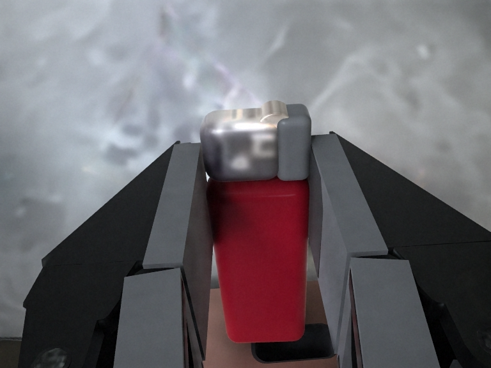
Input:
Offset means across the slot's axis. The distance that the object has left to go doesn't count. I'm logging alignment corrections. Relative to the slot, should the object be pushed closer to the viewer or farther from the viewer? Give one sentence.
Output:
It should be pushed closer to the viewer.

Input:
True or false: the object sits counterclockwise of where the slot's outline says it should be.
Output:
False.

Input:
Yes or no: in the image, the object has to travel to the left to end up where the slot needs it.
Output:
No
